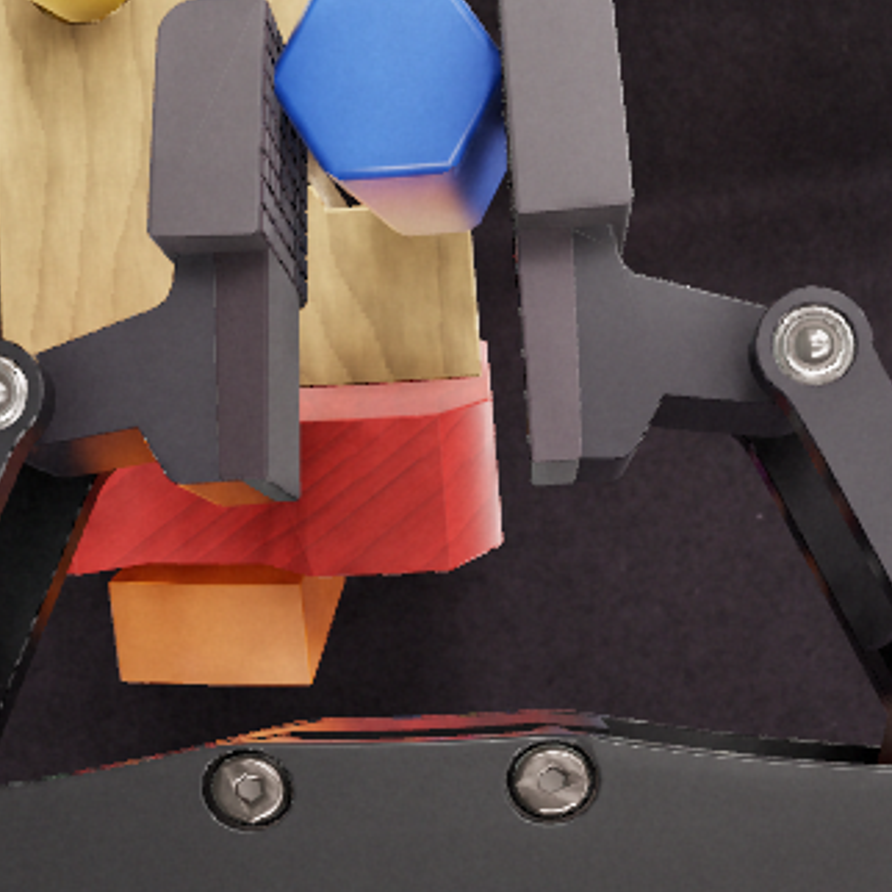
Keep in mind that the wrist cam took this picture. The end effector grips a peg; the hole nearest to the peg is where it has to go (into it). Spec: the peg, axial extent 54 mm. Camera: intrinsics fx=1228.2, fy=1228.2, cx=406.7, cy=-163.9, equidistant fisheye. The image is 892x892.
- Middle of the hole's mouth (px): [362, 141]
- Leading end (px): [433, 168]
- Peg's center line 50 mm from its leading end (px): [390, 81]
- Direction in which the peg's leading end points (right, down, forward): [0.08, 0.39, 0.92]

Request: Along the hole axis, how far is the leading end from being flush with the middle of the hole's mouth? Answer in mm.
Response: Hard to tell when looking along the axis: roughly 1 to 16 mm. A look from the side would help.
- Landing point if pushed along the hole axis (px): [435, 171]

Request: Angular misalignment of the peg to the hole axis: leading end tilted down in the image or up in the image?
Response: Down

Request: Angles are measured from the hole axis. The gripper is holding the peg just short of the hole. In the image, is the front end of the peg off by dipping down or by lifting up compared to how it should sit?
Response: down

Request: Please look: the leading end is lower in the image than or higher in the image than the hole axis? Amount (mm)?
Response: Lower, 4 mm

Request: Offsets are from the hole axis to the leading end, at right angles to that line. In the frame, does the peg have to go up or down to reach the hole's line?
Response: It has to go up in the frame.

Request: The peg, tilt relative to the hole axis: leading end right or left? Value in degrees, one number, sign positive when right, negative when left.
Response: 2

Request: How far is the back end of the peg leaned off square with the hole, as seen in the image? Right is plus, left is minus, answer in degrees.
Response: -2°
